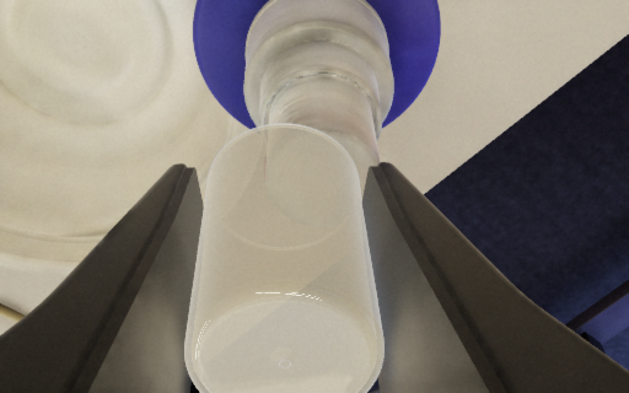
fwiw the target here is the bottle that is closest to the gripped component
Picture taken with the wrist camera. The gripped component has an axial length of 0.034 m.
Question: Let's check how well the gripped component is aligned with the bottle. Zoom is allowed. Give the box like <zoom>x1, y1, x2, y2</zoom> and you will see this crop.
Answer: <zoom>100, 13, 480, 393</zoom>
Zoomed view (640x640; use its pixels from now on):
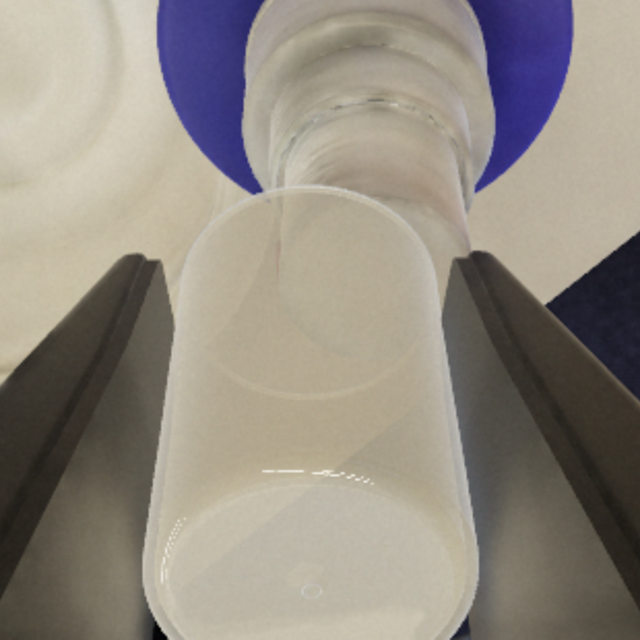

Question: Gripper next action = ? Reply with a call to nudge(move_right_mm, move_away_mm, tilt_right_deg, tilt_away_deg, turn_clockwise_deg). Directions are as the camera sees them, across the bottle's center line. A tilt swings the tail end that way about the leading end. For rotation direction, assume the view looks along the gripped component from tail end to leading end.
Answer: nudge(5.9, 0.2, -1, 2, 0)

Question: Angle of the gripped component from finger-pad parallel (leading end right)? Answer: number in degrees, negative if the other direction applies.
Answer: +0.3
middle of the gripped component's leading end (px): [309, 298]
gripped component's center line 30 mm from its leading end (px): [311, 549]
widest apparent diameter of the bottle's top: 196 px
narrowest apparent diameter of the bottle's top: 162 px
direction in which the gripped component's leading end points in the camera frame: [-0.04, -0.56, 0.83]
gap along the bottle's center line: 0.2 cm
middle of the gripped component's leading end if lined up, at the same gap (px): [377, 298]
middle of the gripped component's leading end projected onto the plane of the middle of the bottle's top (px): [309, 287]
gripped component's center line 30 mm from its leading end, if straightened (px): [305, 558]
